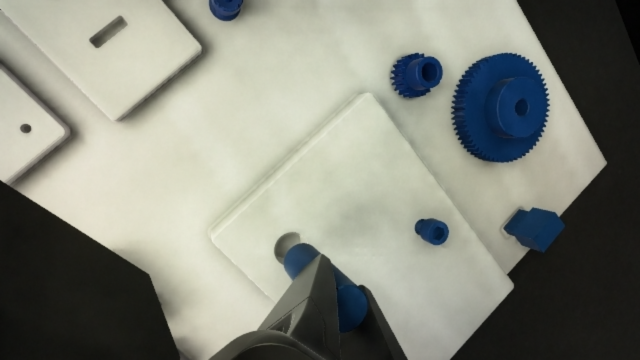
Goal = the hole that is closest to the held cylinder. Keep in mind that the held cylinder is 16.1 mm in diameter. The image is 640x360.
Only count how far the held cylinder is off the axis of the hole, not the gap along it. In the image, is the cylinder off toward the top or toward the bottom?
Top
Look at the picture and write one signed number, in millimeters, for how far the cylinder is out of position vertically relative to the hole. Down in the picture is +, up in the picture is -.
-1.4 mm
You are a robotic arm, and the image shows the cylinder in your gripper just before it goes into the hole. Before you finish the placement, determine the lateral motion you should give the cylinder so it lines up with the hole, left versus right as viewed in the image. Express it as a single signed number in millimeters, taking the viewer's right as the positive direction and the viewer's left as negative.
+1.3 mm
